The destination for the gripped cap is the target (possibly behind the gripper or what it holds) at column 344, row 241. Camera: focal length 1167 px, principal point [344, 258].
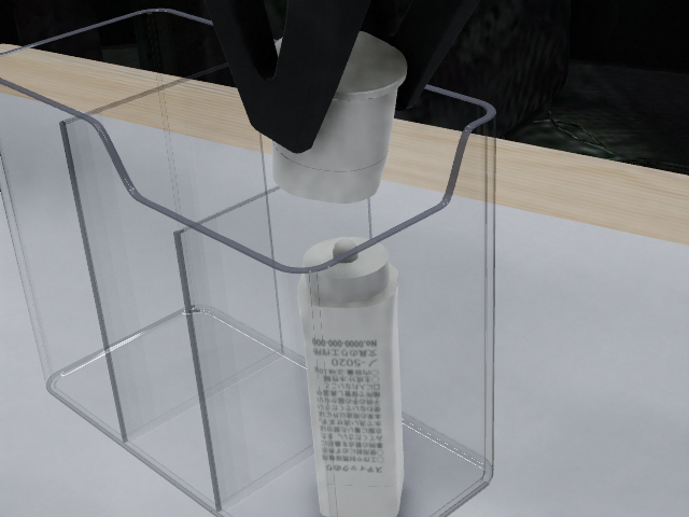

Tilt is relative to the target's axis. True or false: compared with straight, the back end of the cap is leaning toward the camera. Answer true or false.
true
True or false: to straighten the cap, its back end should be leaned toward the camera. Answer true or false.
false
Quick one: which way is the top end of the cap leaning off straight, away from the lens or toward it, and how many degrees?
Toward the lens, 9°
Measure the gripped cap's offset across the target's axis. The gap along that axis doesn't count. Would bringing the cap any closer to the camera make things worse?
Yes
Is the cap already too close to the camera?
Yes
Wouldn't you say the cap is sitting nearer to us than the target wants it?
Yes
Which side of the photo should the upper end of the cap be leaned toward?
The left.
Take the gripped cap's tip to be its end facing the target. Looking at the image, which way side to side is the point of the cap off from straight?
Left
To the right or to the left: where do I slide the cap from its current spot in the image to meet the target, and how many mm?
To the right, 2 mm
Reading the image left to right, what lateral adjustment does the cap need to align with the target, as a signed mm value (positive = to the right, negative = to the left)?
+2 mm
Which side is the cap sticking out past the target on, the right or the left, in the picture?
left
